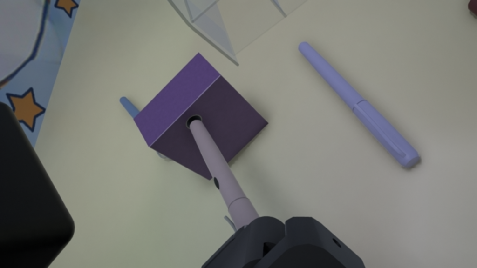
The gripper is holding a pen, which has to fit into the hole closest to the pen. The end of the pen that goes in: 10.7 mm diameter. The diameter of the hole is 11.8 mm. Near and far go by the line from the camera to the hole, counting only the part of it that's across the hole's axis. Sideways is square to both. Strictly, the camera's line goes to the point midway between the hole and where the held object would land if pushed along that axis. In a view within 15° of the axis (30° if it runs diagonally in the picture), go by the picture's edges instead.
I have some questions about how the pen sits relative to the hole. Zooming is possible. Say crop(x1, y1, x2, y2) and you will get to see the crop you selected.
crop(150, 80, 250, 180)
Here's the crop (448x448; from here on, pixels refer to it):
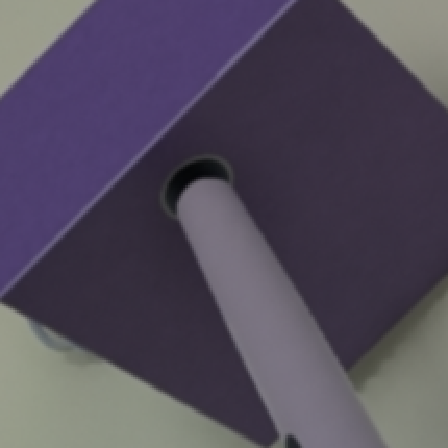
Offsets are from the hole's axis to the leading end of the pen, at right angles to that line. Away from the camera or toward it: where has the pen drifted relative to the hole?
Toward it
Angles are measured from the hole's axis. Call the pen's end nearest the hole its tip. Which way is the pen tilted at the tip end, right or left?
Right
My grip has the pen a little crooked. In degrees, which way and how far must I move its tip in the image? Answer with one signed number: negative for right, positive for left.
5°
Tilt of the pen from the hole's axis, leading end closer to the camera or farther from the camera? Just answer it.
Farther
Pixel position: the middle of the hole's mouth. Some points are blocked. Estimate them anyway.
(197, 188)
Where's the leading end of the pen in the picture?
(203, 198)
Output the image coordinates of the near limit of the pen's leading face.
(189, 179)
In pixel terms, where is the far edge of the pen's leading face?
(217, 217)
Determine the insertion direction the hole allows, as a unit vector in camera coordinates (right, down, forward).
[-0.50, -0.59, 0.63]
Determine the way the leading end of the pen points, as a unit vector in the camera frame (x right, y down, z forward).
[-0.37, -0.55, 0.75]
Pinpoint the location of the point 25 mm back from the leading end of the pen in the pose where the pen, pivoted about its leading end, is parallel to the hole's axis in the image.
(273, 292)
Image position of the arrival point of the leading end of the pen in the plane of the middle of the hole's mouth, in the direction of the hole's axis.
(184, 172)
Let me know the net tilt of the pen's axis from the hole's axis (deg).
10
